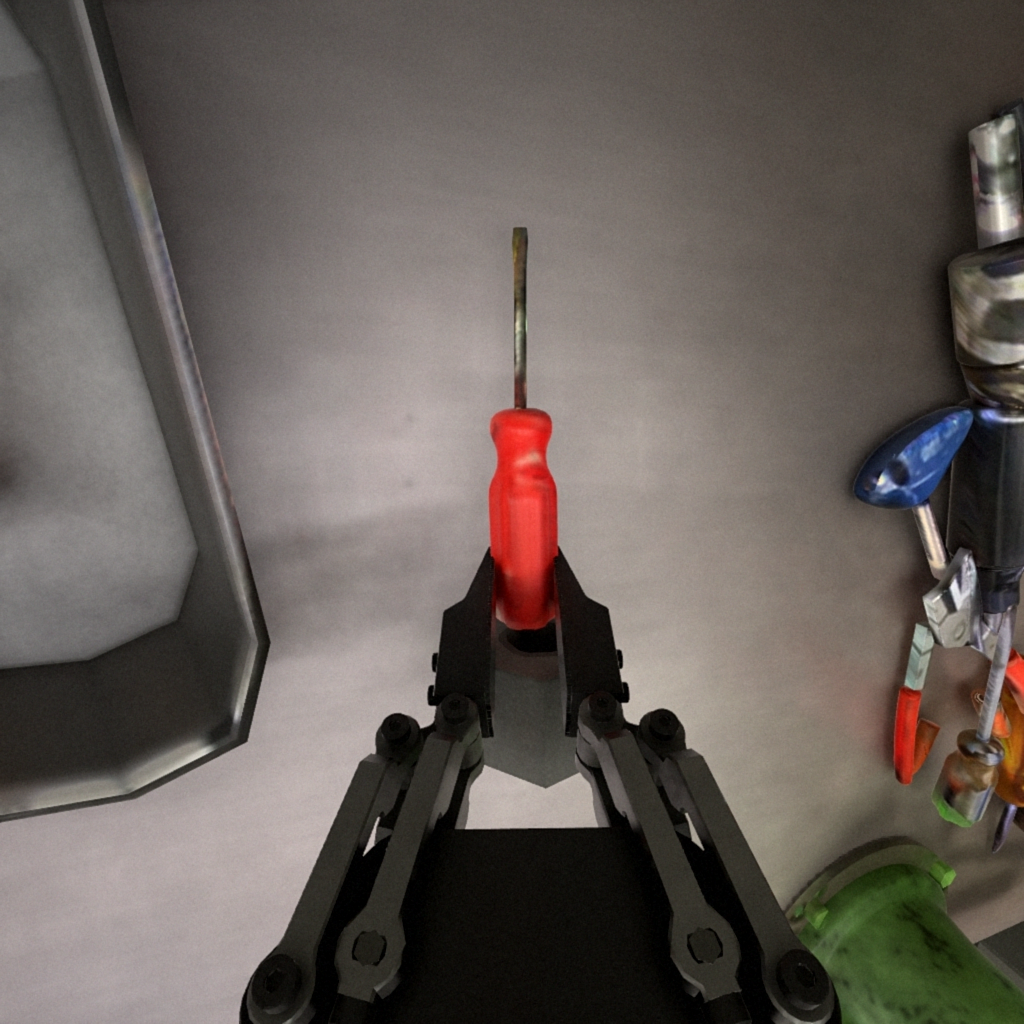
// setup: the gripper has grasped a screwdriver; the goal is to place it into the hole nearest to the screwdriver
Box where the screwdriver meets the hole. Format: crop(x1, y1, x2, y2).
crop(320, 350, 690, 720)
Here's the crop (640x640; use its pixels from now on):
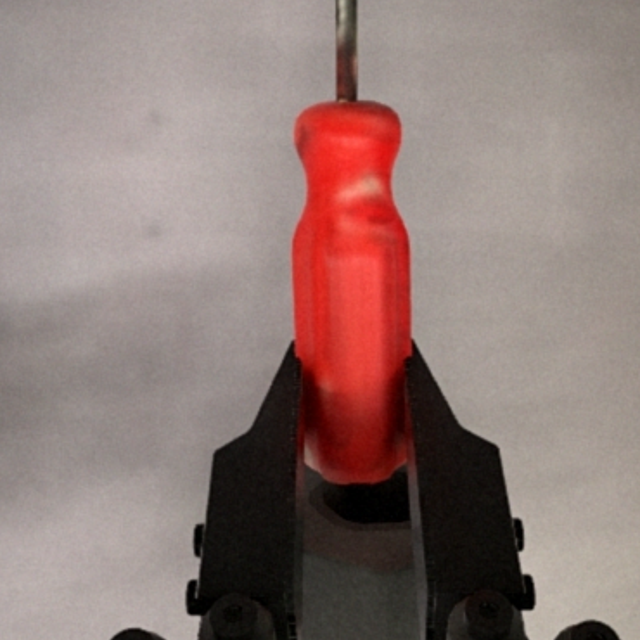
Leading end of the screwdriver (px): (356, 470)
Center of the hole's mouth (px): (378, 495)
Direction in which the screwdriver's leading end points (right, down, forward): [0.03, 0.96, 0.27]
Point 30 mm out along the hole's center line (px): (375, 351)
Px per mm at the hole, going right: 5.1
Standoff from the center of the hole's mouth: 0.85 cm
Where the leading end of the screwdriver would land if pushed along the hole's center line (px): (357, 510)
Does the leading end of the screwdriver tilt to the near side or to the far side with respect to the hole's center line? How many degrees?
Near side, 0.1 degrees
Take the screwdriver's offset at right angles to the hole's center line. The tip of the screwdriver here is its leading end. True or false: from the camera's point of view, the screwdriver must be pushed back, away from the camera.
True
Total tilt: 0.2 degrees
